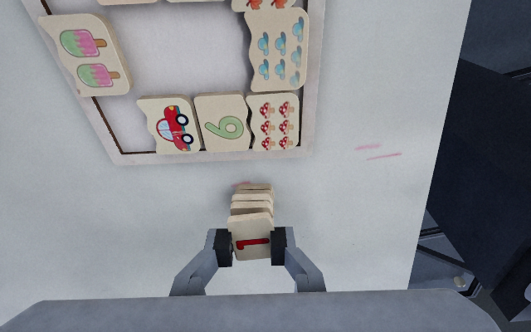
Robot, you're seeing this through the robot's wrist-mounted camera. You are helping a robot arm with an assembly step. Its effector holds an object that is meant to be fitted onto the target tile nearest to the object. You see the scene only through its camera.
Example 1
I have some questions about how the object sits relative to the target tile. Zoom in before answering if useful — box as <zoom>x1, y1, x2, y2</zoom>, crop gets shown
<zoom>190, 150, 290, 250</zoom>
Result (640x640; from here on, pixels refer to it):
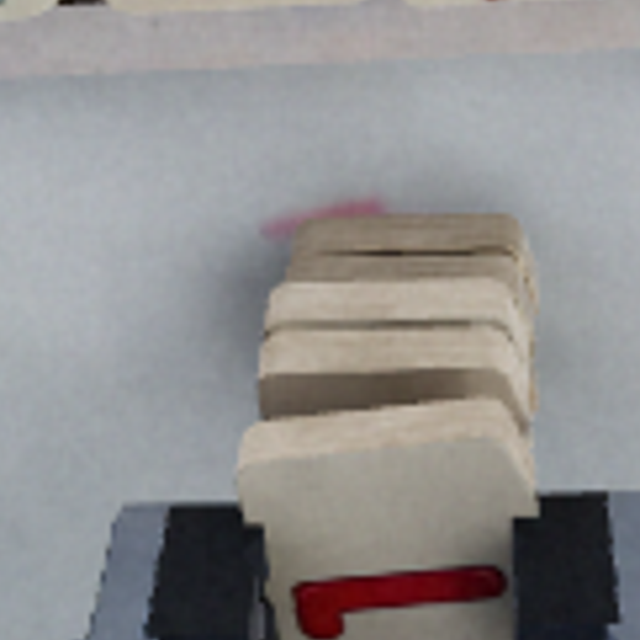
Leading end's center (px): (406, 538)
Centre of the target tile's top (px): (399, 482)
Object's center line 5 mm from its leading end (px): (405, 577)
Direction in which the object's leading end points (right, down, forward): [-0.02, -0.50, 0.86]
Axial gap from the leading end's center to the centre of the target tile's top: 9.8 mm
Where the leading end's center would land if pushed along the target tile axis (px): (409, 461)
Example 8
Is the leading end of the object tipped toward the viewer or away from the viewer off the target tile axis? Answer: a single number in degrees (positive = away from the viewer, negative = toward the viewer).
+8
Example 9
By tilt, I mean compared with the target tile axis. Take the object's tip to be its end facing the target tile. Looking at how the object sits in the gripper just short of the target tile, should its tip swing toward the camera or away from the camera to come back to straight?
Its tip should swing 8° toward the camera.
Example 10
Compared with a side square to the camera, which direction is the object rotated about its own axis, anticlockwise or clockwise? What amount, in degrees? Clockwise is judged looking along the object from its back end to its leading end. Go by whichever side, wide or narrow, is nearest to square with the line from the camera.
10° anticlockwise
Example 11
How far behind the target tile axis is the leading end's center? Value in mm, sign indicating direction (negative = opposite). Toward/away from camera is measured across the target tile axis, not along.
-3.6
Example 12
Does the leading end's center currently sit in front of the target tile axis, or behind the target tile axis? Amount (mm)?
3.6 mm in front
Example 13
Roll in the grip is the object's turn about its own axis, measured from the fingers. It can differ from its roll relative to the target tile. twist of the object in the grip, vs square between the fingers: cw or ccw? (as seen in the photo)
ccw
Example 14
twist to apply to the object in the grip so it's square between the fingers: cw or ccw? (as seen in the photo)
cw
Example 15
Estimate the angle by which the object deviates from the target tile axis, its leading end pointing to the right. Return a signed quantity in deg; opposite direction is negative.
0
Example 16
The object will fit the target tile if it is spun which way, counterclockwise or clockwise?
clockwise
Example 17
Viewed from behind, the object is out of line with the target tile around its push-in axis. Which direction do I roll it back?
Clockwise
